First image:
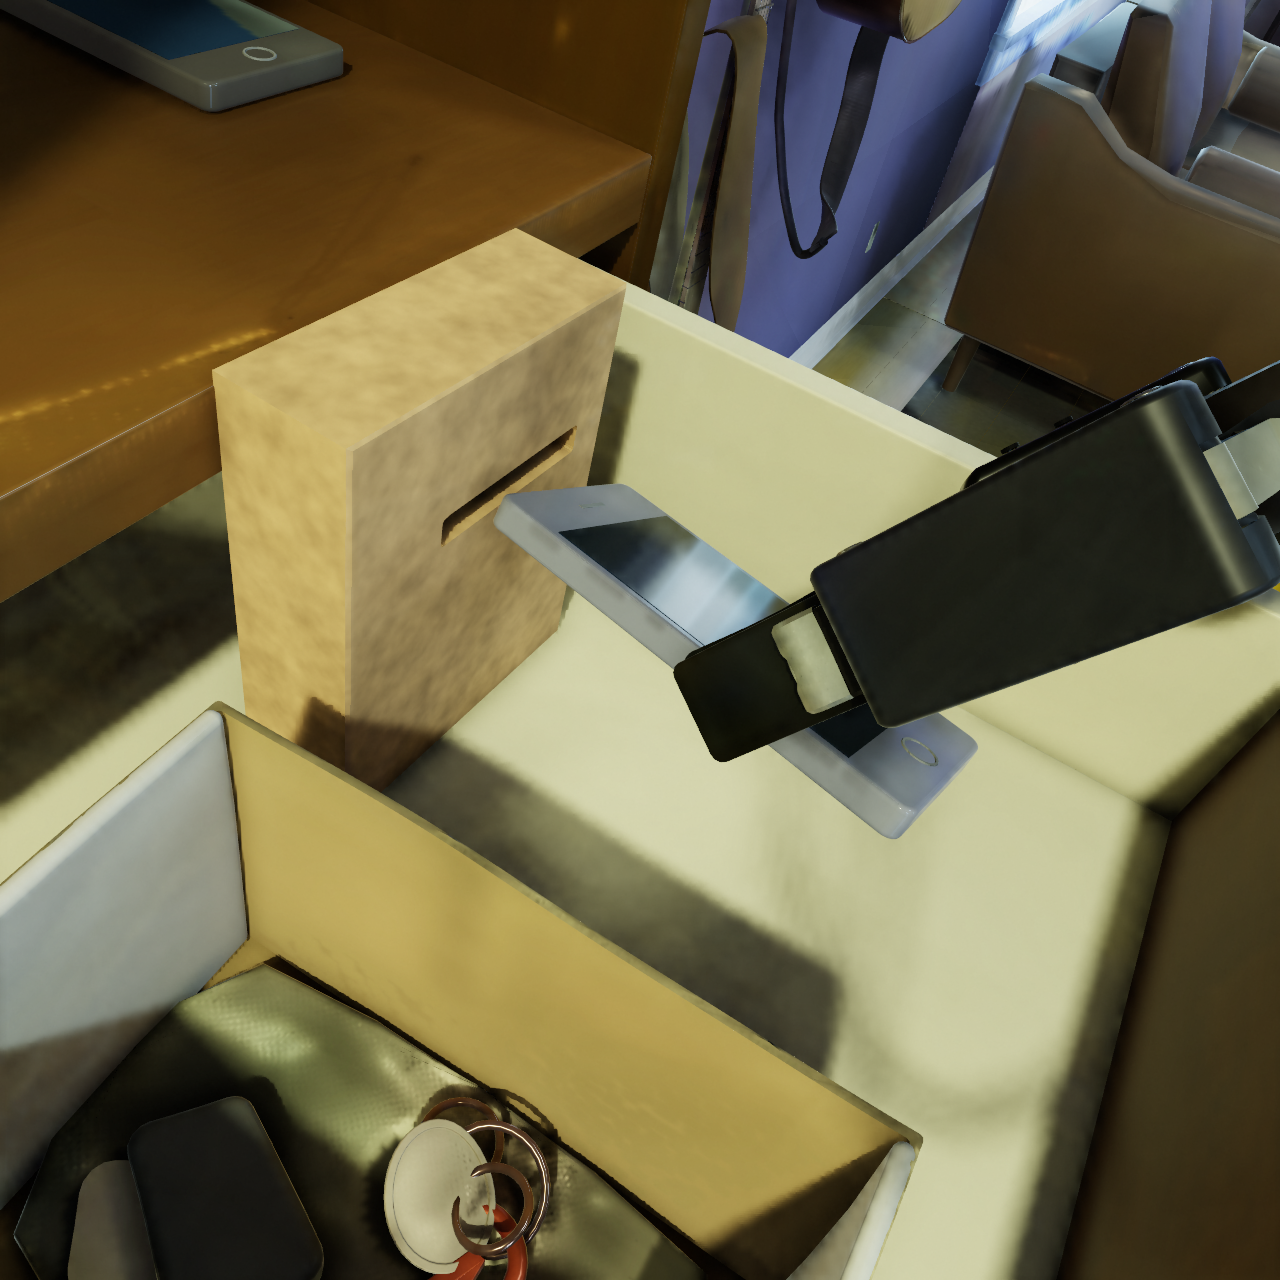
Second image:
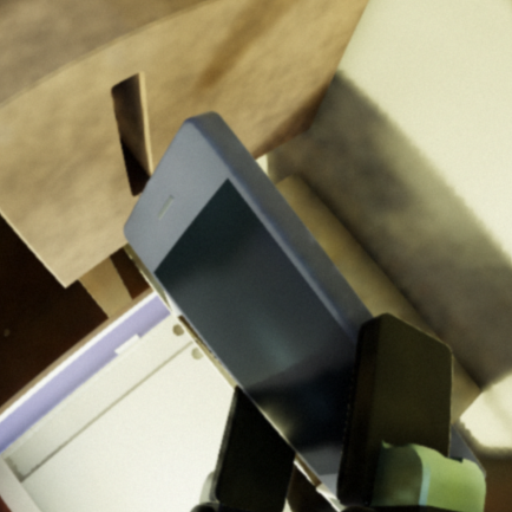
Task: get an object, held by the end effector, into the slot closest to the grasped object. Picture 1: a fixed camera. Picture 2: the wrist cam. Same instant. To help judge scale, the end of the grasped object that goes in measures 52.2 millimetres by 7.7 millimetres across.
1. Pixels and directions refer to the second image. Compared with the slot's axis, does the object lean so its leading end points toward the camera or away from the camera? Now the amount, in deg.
Toward, 9°

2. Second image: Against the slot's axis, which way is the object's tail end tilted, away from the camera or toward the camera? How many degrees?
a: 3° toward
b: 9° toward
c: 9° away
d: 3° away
c

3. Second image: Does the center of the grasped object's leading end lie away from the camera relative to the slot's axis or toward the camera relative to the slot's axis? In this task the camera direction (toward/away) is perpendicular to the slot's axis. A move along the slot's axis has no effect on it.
Toward

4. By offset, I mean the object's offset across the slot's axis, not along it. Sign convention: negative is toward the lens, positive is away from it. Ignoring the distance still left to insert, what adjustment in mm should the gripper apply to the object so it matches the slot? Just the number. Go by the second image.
2

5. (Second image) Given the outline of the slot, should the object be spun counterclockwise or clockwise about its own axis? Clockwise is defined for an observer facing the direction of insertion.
Counterclockwise

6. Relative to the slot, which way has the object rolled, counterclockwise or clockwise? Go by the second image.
Clockwise

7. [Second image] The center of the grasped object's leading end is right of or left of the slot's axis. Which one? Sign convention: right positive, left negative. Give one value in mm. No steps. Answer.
0
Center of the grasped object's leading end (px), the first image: (560, 499)
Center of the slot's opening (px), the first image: (512, 482)
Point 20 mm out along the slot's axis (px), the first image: (581, 521)
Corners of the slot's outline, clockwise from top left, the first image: (443, 519), (577, 423), (572, 450), (440, 548)
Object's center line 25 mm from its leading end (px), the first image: (638, 558)
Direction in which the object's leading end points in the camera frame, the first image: [-0.74, -0.59, 0.34]
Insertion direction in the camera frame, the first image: [-0.83, -0.49, 0.26]
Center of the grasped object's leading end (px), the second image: (157, 174)
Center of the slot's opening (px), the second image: (136, 144)
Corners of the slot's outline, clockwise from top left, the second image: (110, 87), (144, 69), (154, 183), (132, 198)
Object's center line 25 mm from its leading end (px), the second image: (216, 253)
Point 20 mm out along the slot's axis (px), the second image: (177, 198)
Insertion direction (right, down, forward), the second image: [-0.63, -0.77, 0.02]
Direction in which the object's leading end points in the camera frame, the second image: [-0.60, -0.79, -0.13]
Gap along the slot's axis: 12 mm
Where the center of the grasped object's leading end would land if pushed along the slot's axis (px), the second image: (132, 141)
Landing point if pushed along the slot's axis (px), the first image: (518, 475)
